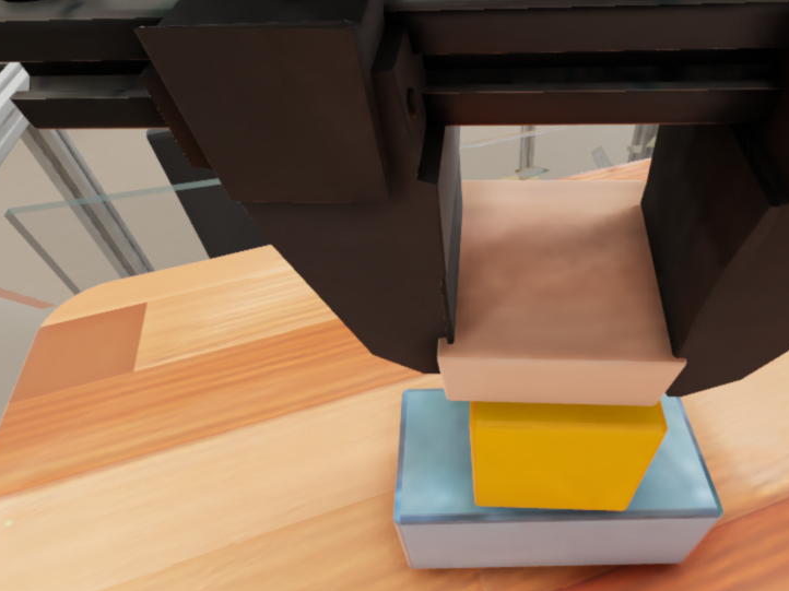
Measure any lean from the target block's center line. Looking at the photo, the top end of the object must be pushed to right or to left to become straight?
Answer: left

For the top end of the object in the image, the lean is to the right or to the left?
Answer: right

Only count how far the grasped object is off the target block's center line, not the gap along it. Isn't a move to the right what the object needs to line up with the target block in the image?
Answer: Yes

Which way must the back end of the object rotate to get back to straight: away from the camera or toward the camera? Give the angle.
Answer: Away from the camera, 11.2°

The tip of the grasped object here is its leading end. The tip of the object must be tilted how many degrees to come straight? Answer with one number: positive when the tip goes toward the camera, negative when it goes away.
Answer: +11.2°

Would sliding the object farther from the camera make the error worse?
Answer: Yes

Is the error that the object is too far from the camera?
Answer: Yes

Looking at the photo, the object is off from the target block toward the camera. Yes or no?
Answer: No
